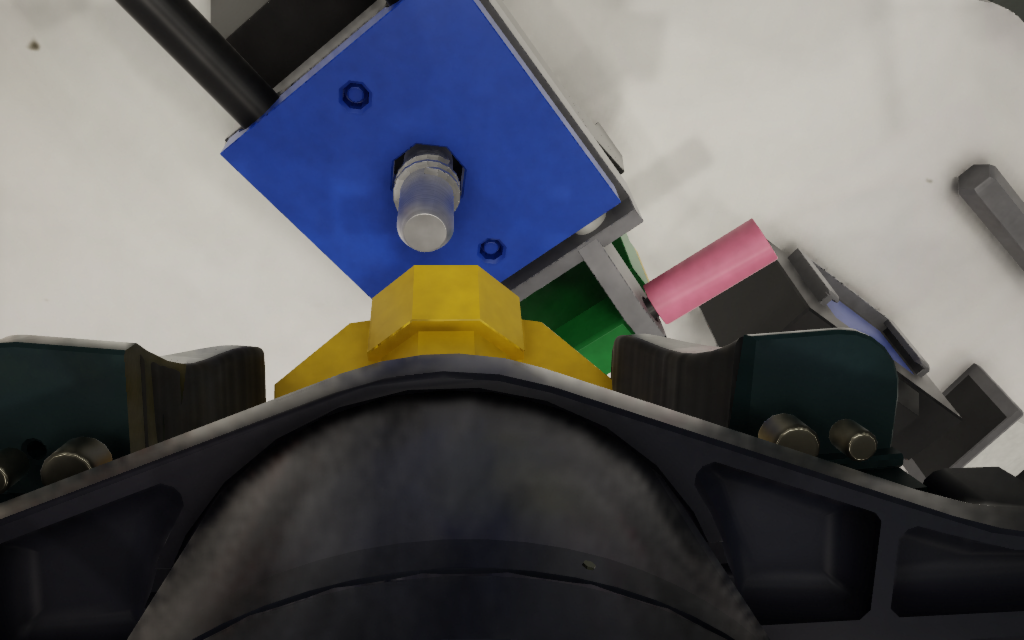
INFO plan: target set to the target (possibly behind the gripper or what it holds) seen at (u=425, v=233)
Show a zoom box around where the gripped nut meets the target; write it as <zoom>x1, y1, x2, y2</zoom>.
<zoom>300, 110, 600, 410</zoom>
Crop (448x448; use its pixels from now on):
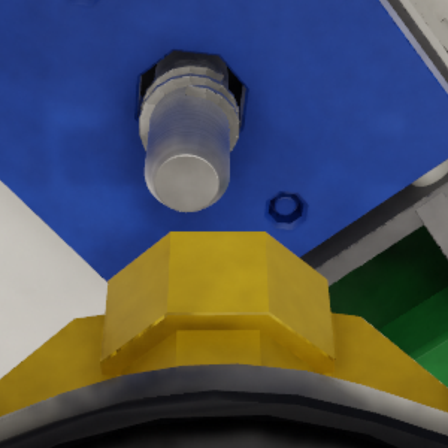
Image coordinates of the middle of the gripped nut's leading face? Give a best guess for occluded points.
(218, 309)
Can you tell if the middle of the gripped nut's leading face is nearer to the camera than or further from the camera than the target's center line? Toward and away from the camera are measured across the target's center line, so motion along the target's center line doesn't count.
further
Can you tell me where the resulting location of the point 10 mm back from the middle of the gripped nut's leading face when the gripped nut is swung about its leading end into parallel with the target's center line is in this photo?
(219, 346)
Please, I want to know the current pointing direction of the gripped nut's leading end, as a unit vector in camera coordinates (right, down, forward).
[-0.06, -0.71, 0.71]
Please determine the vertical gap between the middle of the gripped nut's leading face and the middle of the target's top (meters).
0.0370 m
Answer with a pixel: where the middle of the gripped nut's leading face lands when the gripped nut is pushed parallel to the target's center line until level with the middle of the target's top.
(218, 196)
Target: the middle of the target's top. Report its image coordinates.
(187, 184)
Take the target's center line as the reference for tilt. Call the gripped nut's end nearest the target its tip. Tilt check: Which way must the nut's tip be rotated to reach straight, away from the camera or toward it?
The tip must be rotated 10° away from the camera.
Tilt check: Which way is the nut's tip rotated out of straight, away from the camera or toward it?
The tip is rotated 10° toward the camera.
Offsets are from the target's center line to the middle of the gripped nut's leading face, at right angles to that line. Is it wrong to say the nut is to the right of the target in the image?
No
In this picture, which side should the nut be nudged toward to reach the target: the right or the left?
It should be nudged toward the left.
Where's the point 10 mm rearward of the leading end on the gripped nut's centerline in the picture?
(219, 355)
